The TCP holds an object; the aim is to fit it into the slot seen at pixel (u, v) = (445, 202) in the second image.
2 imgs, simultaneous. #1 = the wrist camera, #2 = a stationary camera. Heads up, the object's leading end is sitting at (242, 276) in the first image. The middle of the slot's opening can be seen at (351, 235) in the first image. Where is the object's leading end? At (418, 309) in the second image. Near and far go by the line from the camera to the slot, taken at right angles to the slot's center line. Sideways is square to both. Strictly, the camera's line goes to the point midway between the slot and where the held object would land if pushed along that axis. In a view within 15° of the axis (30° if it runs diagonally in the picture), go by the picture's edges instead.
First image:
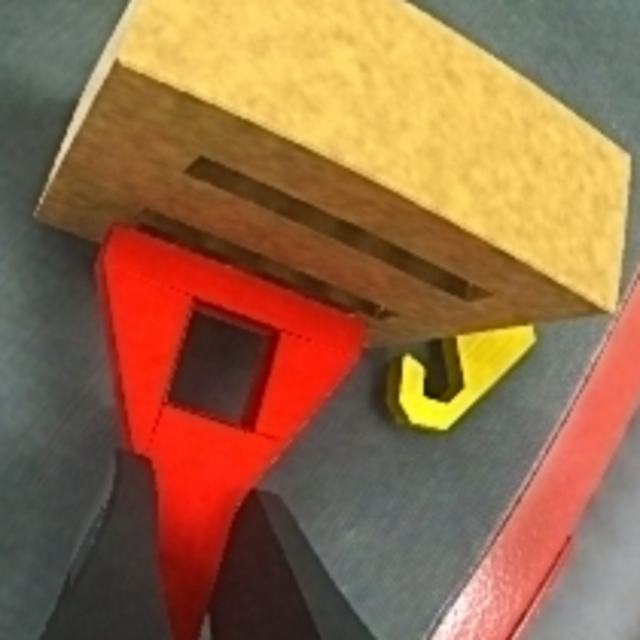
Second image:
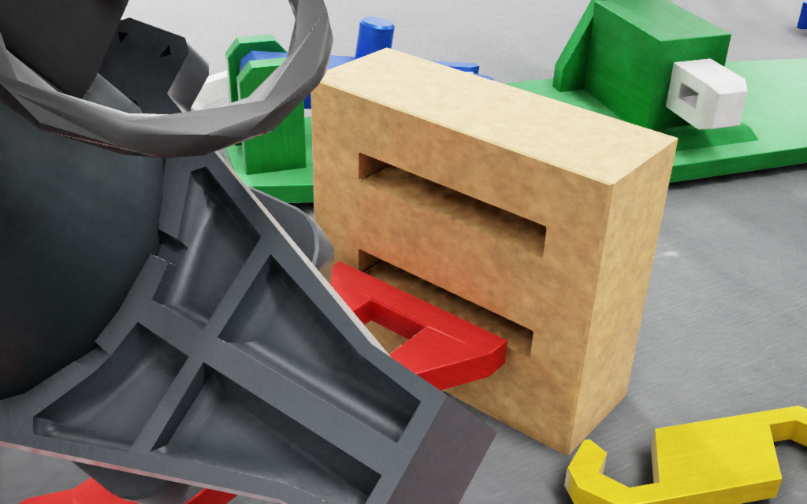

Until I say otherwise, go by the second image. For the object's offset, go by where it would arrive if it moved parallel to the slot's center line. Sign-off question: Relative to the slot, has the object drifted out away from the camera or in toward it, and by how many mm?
Out away from the camera, 29 mm

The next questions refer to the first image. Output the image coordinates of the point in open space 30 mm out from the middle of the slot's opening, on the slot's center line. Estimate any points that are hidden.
(307, 402)

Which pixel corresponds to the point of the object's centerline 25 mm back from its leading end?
(210, 389)

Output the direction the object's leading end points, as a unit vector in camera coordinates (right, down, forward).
[0.27, -0.95, 0.16]

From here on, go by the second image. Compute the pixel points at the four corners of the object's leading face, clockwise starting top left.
(339, 260), (508, 339), (505, 363), (340, 282)

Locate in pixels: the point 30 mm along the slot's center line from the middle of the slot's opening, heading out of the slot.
(370, 246)

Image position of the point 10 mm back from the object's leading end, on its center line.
(395, 324)

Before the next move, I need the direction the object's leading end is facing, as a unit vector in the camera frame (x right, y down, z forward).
[0.63, -0.39, 0.67]

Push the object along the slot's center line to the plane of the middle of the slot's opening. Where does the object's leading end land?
(425, 304)

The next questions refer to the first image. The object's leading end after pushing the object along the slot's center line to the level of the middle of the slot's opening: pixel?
(247, 262)
